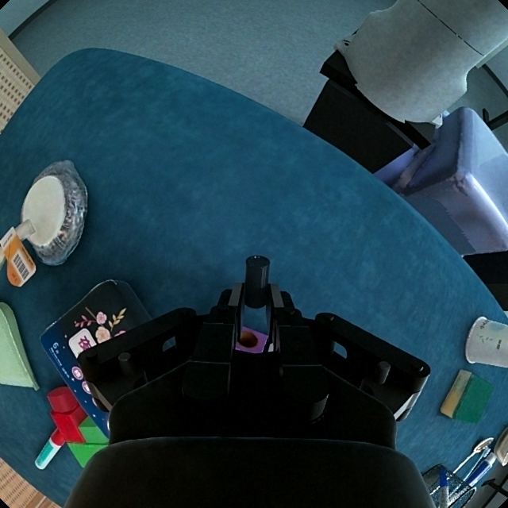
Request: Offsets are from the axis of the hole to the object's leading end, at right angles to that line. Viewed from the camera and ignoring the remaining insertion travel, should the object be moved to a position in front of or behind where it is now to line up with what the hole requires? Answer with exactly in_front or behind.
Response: in_front
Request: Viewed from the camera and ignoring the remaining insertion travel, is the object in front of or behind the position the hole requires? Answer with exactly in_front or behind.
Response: behind
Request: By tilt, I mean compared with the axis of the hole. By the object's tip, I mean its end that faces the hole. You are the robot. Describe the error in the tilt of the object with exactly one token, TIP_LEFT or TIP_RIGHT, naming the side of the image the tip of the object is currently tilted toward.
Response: TIP_RIGHT
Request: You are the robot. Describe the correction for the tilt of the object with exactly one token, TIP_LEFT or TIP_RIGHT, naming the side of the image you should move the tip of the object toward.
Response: TIP_LEFT
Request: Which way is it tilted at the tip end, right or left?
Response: right
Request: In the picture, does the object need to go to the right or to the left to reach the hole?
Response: It needs to go to the right.
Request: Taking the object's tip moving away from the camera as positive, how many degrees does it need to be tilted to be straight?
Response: -3°
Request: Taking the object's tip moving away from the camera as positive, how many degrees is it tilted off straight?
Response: 3°
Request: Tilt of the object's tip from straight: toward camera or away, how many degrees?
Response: Away, 3°
